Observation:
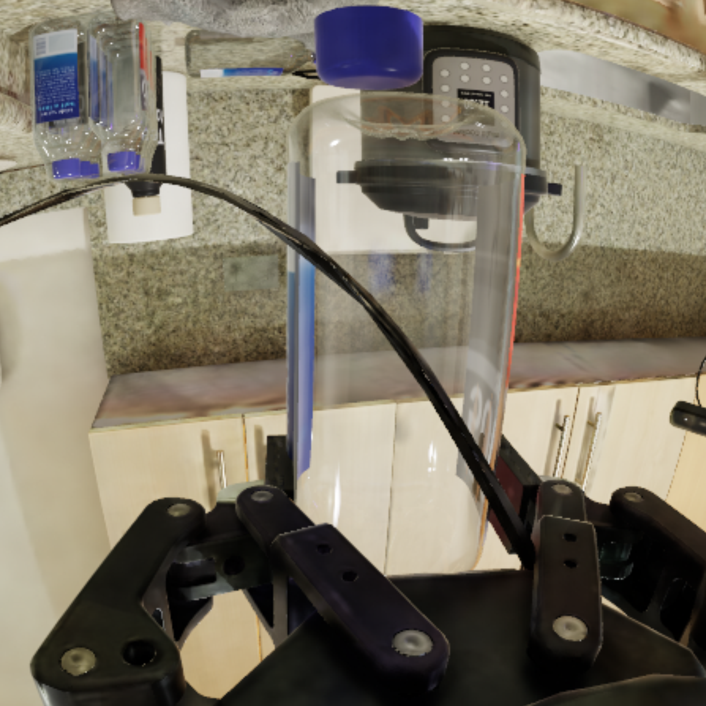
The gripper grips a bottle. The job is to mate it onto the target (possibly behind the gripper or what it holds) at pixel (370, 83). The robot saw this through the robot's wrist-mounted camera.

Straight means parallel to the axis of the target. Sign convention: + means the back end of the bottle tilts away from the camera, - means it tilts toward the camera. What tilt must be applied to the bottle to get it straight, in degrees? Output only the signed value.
+4
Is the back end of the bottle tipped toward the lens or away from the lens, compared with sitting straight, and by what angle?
Toward the lens, 4°
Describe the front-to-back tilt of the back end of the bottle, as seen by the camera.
Leaning toward the camera
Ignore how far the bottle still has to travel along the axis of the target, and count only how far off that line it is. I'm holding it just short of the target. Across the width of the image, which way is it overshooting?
To the right.
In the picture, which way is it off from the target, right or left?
right
